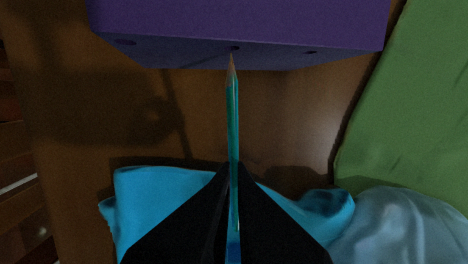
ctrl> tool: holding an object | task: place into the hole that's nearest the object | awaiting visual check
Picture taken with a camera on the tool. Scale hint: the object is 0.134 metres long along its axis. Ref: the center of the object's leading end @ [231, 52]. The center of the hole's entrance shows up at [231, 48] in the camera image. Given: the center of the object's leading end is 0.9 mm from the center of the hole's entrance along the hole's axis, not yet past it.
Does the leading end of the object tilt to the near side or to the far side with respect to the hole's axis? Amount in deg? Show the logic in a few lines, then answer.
If it were straight, the object would be seen about 78° from end-on
It's seen about 92° from end-on
Its rear end leans 92 - 78 = 14° to the far side, so its leading end points to the near side
=> 14 degrees to the near side
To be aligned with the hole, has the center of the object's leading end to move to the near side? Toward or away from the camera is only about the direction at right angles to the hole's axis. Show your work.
Leading end at [231, 52], hole at [231, 48]
Gap along the axis ≈ 0.9 mm
Pushed straight in, it lands at [230, 50]
Its miss has a component of 2.5 px to the far side
Scale that way ≈ 0.53 px/mm
Offset = 2.5 / 0.53 = 4.7 mm
=> Yes
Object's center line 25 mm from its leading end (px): [232, 103]
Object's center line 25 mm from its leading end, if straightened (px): [232, 105]
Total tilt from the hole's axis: 14 degrees
